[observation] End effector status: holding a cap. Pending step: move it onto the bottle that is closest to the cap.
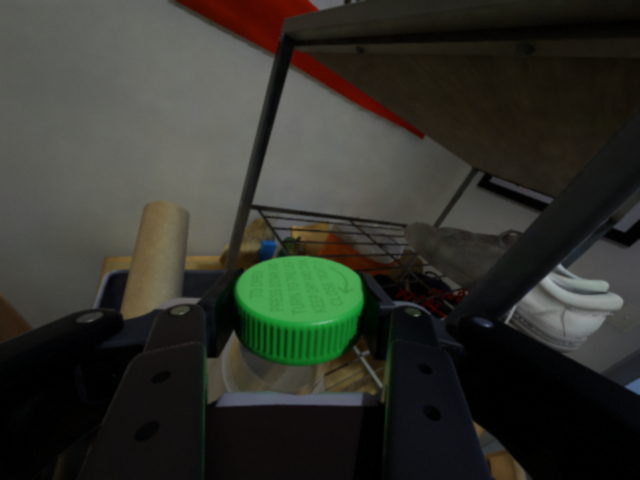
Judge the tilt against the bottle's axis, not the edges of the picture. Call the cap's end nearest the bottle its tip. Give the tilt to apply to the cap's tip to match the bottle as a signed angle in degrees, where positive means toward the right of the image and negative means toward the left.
-20°
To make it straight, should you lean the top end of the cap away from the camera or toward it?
toward
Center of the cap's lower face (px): (300, 312)
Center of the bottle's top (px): (286, 338)
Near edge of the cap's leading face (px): (273, 363)
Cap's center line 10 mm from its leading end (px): (301, 293)
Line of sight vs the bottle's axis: 40 degrees
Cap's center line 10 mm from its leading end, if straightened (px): (308, 297)
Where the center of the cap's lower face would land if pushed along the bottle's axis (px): (287, 339)
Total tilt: 20 degrees
